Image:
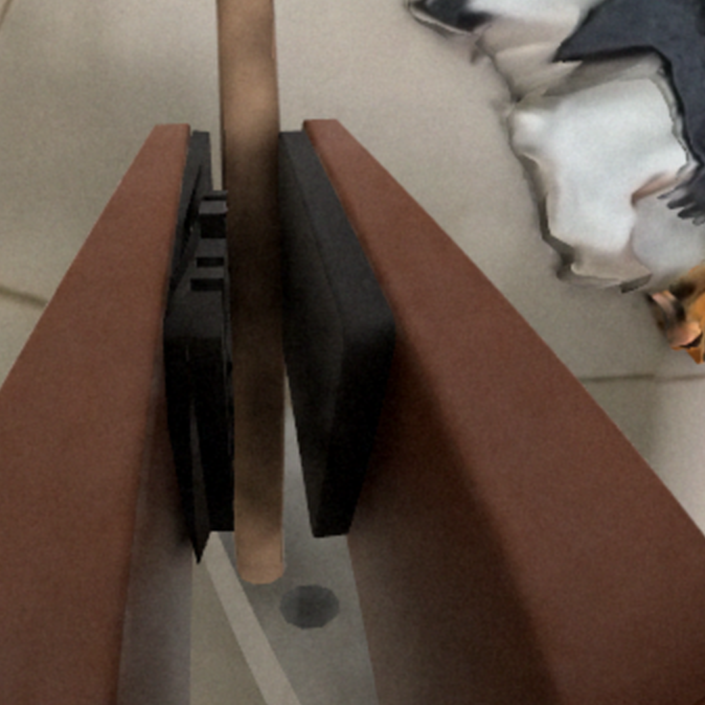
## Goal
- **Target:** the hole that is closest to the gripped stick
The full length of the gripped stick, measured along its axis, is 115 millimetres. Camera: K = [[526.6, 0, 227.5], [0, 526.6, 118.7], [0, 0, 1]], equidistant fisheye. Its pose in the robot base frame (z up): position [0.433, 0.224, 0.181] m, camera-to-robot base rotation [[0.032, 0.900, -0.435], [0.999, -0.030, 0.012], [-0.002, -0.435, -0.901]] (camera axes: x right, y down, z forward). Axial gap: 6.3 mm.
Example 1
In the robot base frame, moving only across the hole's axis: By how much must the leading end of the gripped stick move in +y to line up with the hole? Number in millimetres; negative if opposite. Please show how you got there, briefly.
Move right ≈ 7.7 mm, along [0.07, 0.99, 0.12]
Move away from the camera ≈ -3.2 mm, along [-0.49, 0.14, -0.86]
y: 7.7 × 0.99 + -3.2 × 0.14 = 7.2 mm
So: +7.2
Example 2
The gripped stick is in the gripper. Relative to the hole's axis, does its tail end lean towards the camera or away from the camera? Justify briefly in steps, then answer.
Leading end at x=261, y=569
50 mm back along its center line: x=252, y=260
If it were straight, that would be at x=260, y=278
The difference has a component of 24.4 px away from the camera
At about 3.07 px/mm, that's 24.4 / 3.07 = 7.9 mm
Its tail end leans asin(7.9 / 50) = 9° that way, so its leading end points towards the camera
So: away
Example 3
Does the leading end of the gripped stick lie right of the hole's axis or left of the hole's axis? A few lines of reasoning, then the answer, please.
Leading end at x=261, y=569, hole at x=309, y=606
Gap along the axis ≈ 6.3 mm
Pushed straight in, it lands at x=260, y=590
Its miss has a component of 50.1 px left
Scale that way ≈ 6.52 px/mm
Offset = 50.1 / 6.52 = 7.7 mm
So: left
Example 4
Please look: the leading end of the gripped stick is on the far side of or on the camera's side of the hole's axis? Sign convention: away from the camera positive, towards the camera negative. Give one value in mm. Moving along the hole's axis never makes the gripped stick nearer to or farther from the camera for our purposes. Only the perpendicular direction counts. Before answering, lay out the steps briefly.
Leading end at x=261, y=569, hole at x=309, y=606
Gap along the axis ≈ 6.3 mm
Pushed straight in, it lands at x=260, y=590
Its miss has a component of 15.1 px away from the camera
Scale that way ≈ 4.73 px/mm
Offset = 15.1 / 4.73 = 3.2 mm
So: +3.2
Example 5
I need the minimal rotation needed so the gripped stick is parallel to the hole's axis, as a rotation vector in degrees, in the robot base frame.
[0, 9, 0]
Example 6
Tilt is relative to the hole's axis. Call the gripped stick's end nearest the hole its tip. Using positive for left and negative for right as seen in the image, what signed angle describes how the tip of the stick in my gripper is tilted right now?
-2°
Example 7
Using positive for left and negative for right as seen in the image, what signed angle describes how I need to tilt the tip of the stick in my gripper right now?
2°
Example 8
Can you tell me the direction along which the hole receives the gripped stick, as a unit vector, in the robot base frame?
[0.87, 0.00, -0.50]
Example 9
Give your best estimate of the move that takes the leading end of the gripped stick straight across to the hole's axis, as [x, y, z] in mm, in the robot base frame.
[2.1, 7.2, 3.7]
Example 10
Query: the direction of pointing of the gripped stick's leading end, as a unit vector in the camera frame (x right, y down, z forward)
[0.04, 0.99, -0.09]
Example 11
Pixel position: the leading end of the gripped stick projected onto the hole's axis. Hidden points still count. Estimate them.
x=312, y=585
